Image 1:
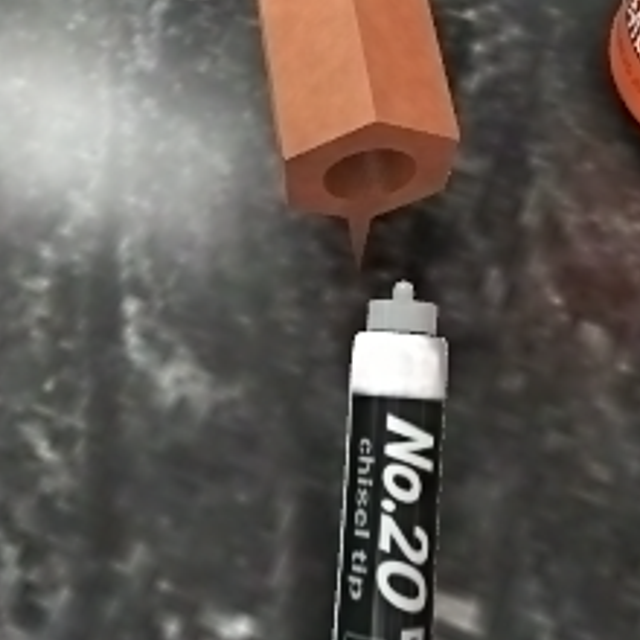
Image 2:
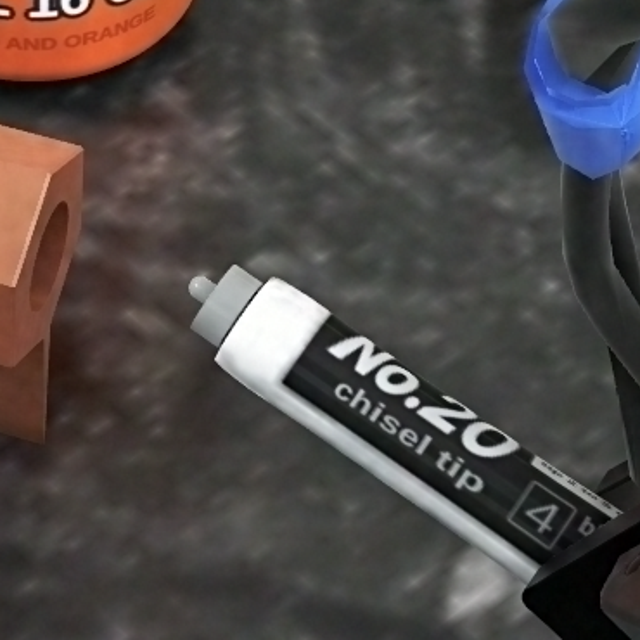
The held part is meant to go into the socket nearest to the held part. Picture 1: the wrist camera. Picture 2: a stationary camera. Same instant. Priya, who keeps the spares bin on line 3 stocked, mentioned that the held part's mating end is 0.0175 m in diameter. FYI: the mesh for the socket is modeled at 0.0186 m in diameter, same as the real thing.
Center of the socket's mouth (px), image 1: (369, 175)
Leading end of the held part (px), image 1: (404, 280)
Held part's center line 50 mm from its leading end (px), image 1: (387, 557)
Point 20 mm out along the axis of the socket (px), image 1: (387, 268)
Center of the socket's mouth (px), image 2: (49, 256)
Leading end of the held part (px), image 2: (190, 281)
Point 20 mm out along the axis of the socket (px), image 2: (167, 289)
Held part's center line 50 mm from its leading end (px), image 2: (449, 462)
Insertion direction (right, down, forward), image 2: [-0.95, -0.25, 0.19]
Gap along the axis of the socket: 23.0 mm
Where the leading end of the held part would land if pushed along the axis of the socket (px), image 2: (54, 244)
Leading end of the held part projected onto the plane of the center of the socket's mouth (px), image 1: (383, 173)
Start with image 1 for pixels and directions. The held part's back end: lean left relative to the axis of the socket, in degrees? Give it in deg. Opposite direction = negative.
14
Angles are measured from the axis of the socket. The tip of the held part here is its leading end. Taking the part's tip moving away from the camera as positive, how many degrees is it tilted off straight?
-15°
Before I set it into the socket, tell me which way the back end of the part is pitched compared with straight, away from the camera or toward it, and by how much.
Away from the camera by 15°
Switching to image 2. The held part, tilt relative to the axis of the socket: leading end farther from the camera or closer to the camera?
Closer
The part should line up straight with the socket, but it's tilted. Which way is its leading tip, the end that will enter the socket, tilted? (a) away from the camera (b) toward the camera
b
